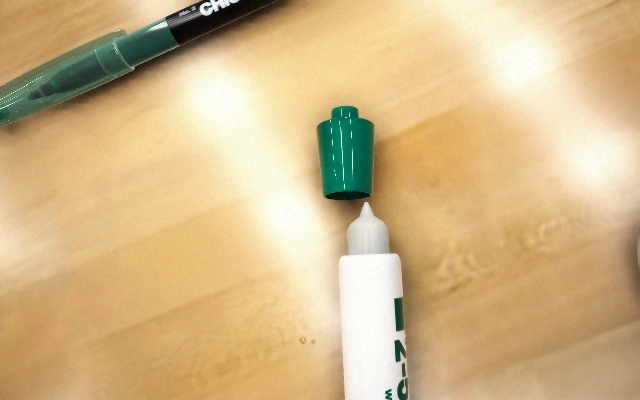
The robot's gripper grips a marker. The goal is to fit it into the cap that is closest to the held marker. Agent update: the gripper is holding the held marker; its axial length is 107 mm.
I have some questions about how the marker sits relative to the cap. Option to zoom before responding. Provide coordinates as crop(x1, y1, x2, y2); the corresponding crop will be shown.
crop(210, 160, 450, 400)
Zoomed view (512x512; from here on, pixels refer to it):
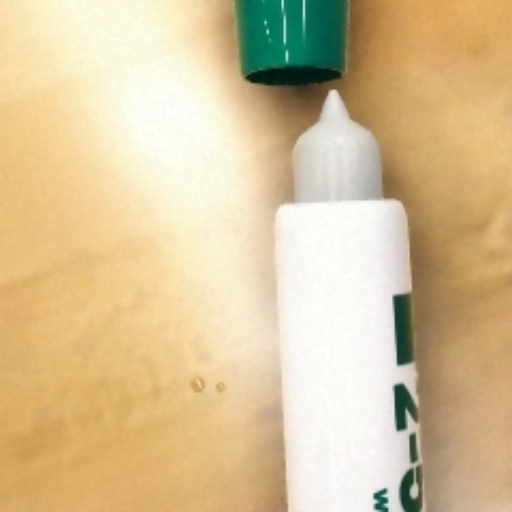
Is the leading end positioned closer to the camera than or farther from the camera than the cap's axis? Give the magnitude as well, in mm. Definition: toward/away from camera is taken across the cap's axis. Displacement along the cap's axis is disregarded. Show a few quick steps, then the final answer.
Leading end at (333, 90), cap at (293, 76)
Gap along the axis ≈ 3.4 mm
Pushed straight in, it lands at (332, 66)
Its miss has a component of 8.5 px closer to the camera
Scale that way ≈ 1.42 px/mm
Offset = 8.5 / 1.42 = 6.0 mm
Answer: 6.0 mm closer
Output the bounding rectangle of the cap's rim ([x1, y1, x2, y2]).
[245, 66, 341, 85]
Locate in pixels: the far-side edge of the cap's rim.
(294, 85)
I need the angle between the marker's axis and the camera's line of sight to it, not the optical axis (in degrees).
83
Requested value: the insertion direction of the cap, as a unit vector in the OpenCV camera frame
[-0.02, -0.98, 0.19]
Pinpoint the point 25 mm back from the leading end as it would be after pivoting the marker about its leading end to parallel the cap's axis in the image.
(341, 278)
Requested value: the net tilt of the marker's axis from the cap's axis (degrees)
4
